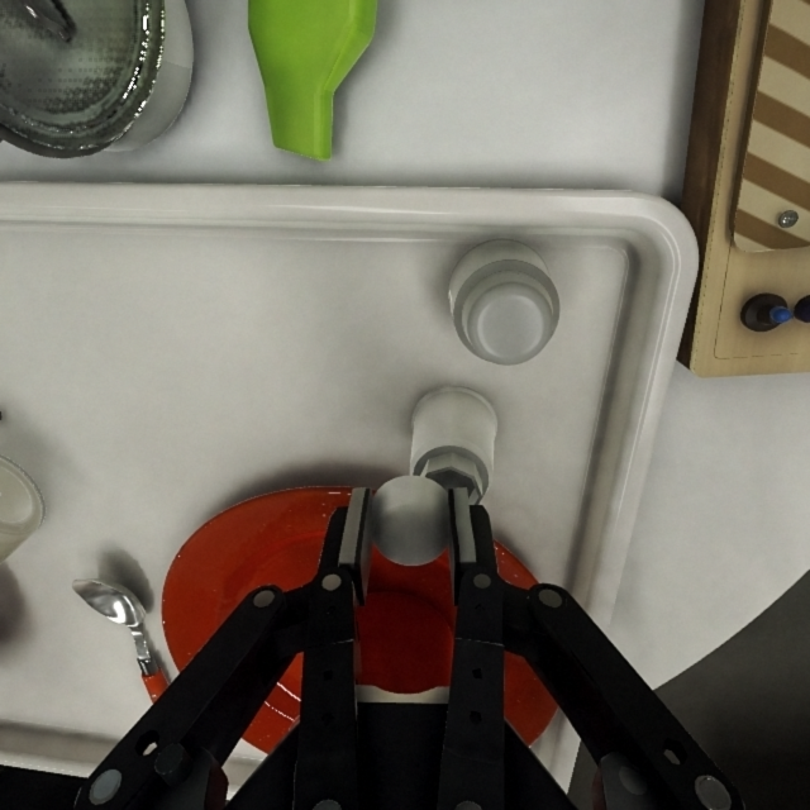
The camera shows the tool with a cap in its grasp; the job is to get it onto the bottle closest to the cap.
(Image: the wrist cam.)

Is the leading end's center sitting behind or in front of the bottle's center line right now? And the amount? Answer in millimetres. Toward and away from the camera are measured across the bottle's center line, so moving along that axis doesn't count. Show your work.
Leading end at (411, 512), bottle at (449, 494)
Gap along the axis ≈ 10.9 mm
Pushed straight on, it lands at (414, 496)
Its miss has a component of 6.0 px away from the viewer
Scale that way ≈ 2.08 px/mm
Offset = 6.0 / 2.08 = 2.9 mm
Answer: Behind, 2.9 mm
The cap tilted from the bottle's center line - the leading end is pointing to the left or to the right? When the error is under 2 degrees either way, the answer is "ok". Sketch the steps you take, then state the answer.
Leading end at (411, 512)
10 mm back along its center line: (411, 527)
If it were straight, that would be at (408, 528)
The difference has a component of 2.2 px to the right
At about 2.73 px/mm, that's 2.2 / 2.73 = 0.8 mm
Its tail end leans asin(0.8 / 10) = 5° that way, so its leading end points to the left
Answer: Left
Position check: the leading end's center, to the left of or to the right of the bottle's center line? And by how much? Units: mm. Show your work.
Leading end at (411, 512), bottle at (449, 494)
Gap along the axis ≈ 10.9 mm
Pushed straight on, it lands at (414, 496)
Its miss has a component of 34.1 px to the left
Scale that way ≈ 2.48 px/mm
Offset = 34.1 / 2.48 = 13.8 mm
Answer: Left, 13.8 mm
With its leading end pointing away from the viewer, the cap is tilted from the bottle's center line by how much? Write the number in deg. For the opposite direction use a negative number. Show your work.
Leading end at (411, 512)
10 mm back along its center line: (411, 527)
If it were straight, that would be at (408, 528)
The difference has a component of 1.1 px toward the viewer
At about 2.22 px/mm, that's 1.1 / 2.22 = 0.5 mm
Its tail end leans asin(0.5 / 10) = 3° that way, so its leading end points away from the viewer
Answer: 3
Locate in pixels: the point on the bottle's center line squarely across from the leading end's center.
(448, 511)
